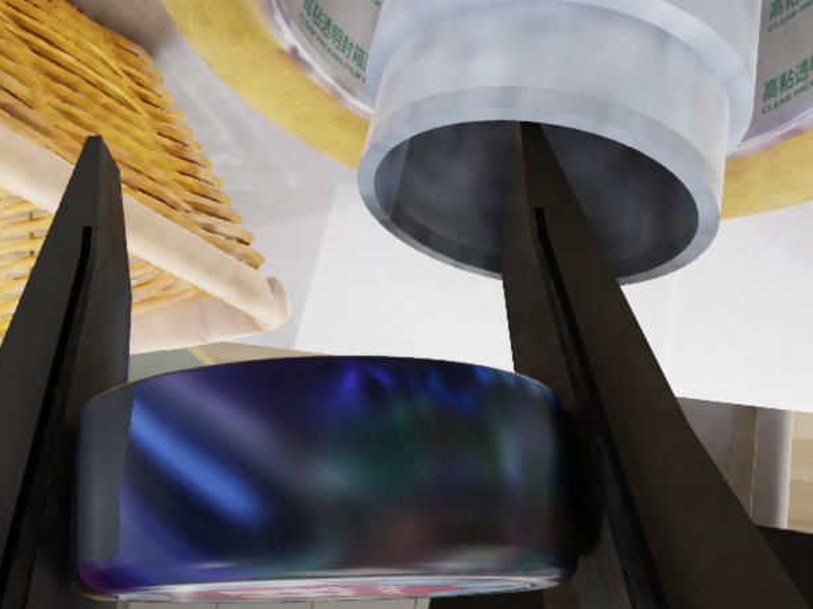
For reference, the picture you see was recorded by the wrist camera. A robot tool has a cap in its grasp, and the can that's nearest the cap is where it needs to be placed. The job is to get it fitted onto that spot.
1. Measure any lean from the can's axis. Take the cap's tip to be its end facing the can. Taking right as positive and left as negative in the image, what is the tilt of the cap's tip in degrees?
-15.8°
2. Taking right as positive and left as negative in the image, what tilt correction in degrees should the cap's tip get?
15.8°
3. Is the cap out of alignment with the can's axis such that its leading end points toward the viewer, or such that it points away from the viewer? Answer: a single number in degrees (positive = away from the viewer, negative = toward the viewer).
-2.5
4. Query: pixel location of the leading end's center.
(317, 420)
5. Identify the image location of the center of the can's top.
(528, 211)
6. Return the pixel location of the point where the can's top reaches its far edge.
(501, 281)
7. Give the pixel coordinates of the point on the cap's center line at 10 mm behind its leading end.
(321, 517)
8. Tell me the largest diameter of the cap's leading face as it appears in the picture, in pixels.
484
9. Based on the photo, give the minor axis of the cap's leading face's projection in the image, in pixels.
108
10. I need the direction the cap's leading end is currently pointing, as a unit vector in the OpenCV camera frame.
[-0.03, -0.93, 0.36]
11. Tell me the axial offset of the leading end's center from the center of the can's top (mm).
29.2
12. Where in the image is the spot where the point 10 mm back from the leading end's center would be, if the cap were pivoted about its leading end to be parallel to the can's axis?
(294, 514)
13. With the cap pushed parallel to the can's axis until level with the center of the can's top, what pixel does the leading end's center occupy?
(378, 181)
